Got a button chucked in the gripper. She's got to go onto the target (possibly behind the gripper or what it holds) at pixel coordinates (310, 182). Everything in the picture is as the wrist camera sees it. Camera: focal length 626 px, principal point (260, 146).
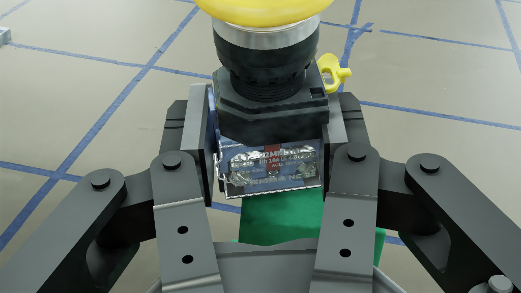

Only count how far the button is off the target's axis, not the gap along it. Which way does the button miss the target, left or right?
left
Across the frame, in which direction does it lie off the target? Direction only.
left
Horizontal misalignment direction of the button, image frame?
left
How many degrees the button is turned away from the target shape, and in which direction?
10° counterclockwise
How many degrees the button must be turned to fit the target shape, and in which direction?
10° clockwise
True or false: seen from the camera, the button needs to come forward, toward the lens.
False
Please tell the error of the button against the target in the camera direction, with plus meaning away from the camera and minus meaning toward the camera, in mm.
-5.8 mm
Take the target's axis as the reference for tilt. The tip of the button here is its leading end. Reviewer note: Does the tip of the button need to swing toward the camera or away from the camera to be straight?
The tip needs to swing 15° toward the camera.
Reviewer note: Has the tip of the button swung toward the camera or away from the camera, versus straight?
The tip has swung 15° away from the camera.
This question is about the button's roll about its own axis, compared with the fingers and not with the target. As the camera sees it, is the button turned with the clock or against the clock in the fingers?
against
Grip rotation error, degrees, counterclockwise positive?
+7°
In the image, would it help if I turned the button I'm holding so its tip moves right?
No
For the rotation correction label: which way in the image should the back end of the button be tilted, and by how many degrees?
Right, 5°
